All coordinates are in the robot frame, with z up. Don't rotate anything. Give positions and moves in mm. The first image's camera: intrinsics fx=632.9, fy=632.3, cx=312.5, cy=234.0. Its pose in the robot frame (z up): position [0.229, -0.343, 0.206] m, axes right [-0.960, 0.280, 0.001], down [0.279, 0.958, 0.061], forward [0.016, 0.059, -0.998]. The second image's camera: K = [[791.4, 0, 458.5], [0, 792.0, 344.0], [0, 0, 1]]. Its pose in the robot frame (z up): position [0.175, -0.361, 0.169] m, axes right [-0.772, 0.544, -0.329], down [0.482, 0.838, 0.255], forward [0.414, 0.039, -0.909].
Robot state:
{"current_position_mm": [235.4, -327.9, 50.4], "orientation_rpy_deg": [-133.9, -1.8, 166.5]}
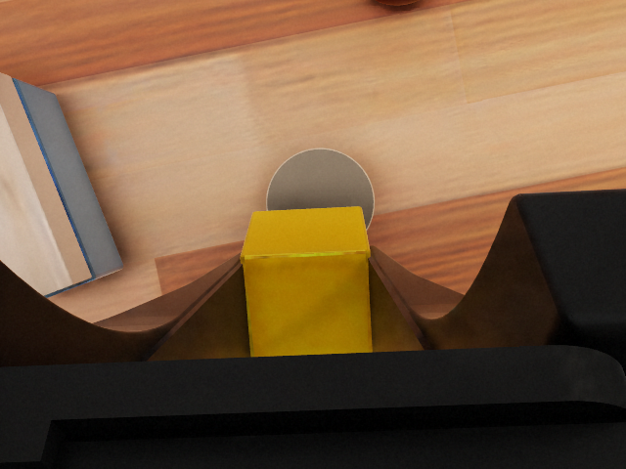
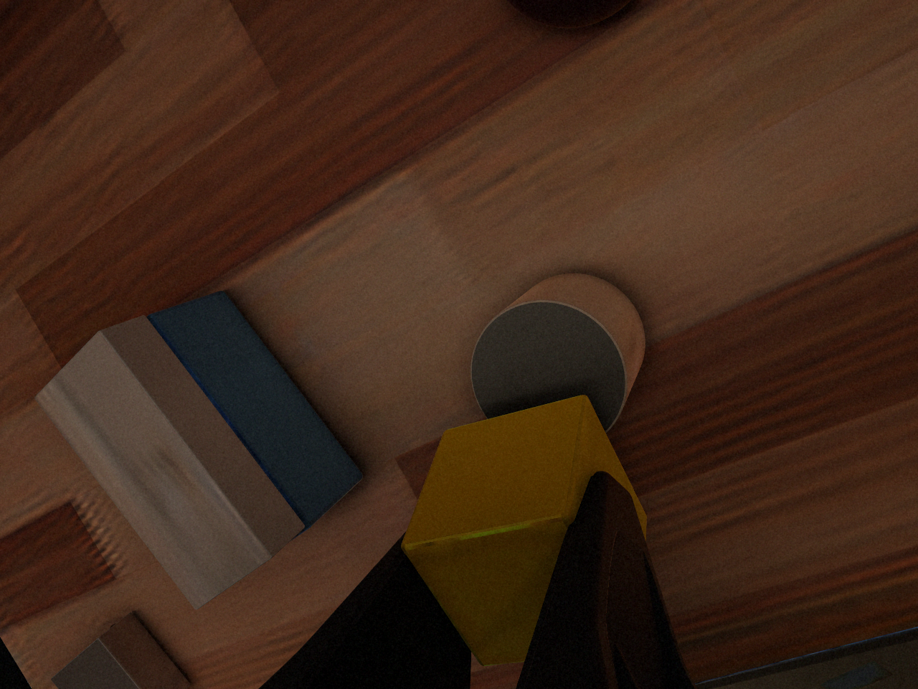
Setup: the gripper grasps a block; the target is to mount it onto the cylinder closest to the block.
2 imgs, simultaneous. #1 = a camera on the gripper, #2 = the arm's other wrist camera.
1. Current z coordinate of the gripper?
50.4
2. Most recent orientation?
[-133.9, -1.8, 166.5]
